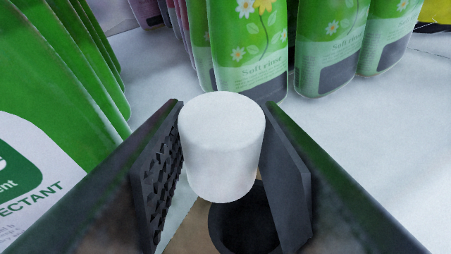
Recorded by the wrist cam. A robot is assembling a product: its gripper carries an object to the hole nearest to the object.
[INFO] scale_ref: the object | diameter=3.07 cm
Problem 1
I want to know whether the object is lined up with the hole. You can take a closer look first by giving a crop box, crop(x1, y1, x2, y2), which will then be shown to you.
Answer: crop(120, 24, 350, 254)
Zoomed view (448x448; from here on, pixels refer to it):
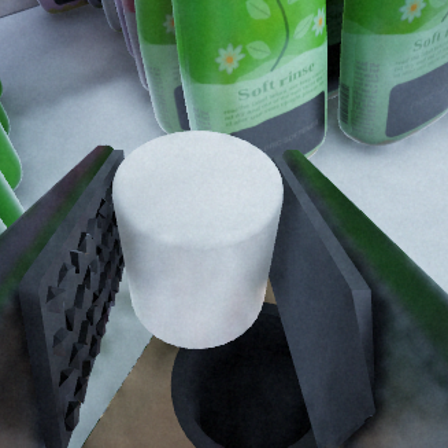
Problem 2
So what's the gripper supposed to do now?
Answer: Tilt the object's tail end 10° left and 4° farther from the camera, pivoting on its bottom. Move the object 7.0 mm right and 15.9 mm closer to the camera. Then slide it straight in.
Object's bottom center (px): (197, 287)
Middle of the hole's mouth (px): (252, 374)
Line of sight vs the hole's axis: 24°
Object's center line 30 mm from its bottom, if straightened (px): (167, 192)
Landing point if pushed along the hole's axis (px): (208, 322)
